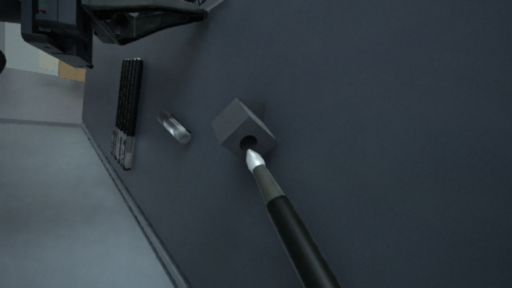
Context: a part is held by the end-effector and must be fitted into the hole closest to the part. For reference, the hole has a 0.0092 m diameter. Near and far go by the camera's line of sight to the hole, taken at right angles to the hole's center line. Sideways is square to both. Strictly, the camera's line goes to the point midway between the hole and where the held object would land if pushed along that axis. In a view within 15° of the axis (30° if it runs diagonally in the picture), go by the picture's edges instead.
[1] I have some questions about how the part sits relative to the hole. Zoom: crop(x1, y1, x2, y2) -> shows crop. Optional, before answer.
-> crop(190, 110, 290, 210)
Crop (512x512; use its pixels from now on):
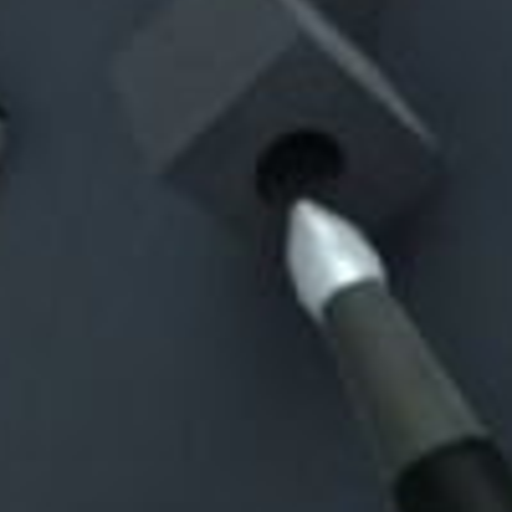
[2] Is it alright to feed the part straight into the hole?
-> Not yet. Tilt the part's back end 10° toward the viewer, pivoting on its leading end. Move the part 1.6 mm to the right and 2.4 mm toward the viewer. Then guide it straight in.
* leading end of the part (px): (301, 208)
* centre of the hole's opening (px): (299, 170)
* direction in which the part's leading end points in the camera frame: [-0.38, -0.64, 0.67]
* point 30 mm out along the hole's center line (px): (418, 371)
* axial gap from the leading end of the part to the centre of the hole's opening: 2.0 mm
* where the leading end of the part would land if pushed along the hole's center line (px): (294, 196)
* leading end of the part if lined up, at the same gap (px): (305, 181)
